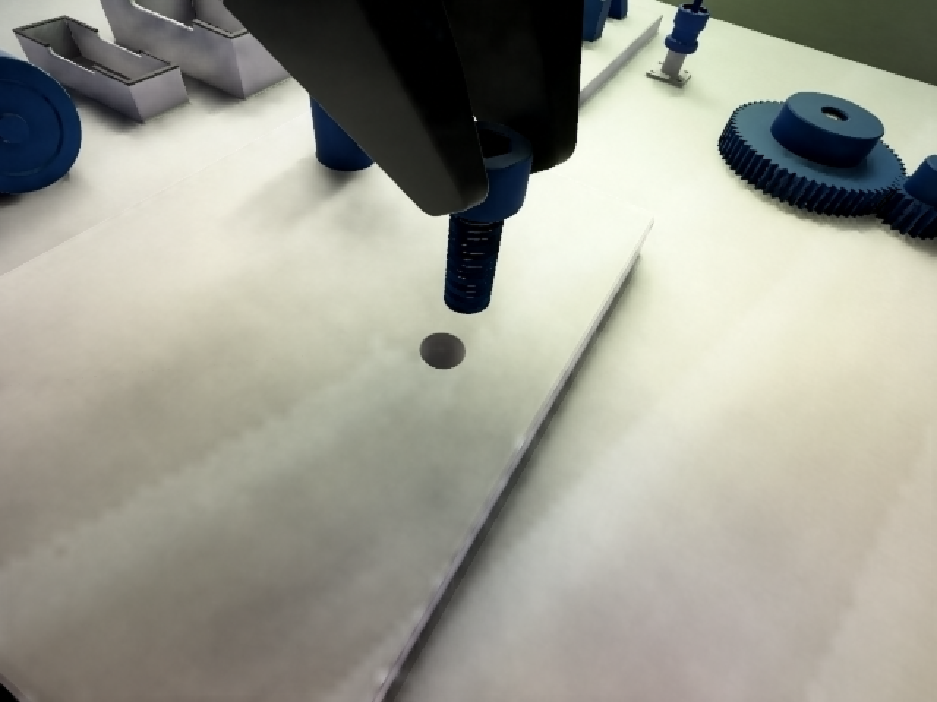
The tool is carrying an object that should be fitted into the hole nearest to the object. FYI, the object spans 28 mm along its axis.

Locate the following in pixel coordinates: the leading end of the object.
(466, 299)

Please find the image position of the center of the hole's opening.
(442, 350)

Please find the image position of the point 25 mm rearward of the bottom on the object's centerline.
(483, 166)

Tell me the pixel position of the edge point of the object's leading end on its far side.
(468, 283)

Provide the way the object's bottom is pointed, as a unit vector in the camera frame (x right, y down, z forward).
[-0.09, 0.64, 0.76]

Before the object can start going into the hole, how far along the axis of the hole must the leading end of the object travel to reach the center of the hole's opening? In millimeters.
17 mm

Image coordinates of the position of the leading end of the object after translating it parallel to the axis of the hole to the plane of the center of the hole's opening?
(457, 357)

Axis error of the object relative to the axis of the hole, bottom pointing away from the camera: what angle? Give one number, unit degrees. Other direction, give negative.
-1.4

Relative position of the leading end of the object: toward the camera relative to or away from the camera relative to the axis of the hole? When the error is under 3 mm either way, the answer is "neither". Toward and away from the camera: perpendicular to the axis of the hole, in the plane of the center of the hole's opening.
neither

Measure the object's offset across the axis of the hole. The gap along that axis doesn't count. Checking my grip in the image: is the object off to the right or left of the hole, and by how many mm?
Right, 3 mm
